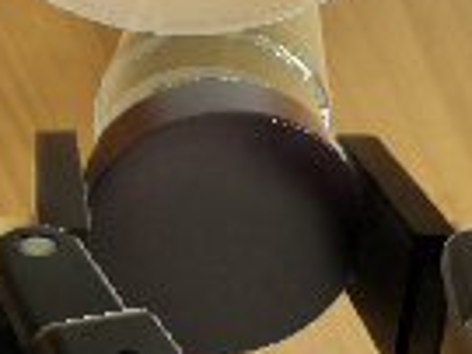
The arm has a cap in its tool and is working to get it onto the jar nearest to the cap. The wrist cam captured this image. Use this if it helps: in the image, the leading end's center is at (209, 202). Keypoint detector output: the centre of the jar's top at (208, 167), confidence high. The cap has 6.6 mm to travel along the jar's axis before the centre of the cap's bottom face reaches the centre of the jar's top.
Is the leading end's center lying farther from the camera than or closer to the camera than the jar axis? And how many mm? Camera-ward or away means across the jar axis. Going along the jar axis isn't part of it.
2.3 mm farther
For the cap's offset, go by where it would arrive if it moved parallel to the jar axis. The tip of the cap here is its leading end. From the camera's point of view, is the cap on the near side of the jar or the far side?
The far side.
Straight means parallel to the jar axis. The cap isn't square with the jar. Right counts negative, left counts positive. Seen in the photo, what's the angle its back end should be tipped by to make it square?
11.4°
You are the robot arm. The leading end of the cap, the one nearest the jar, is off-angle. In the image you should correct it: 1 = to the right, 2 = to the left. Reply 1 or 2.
1
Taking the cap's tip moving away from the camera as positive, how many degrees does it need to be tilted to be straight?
-5.0°
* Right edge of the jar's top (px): (328, 177)
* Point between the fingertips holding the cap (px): (201, 182)
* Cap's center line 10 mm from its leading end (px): (220, 236)
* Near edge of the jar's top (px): (215, 64)
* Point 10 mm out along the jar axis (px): (205, 202)
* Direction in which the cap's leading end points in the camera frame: [-0.03, -0.42, 0.91]
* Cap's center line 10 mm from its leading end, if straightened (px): (206, 240)
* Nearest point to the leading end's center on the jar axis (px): (206, 190)
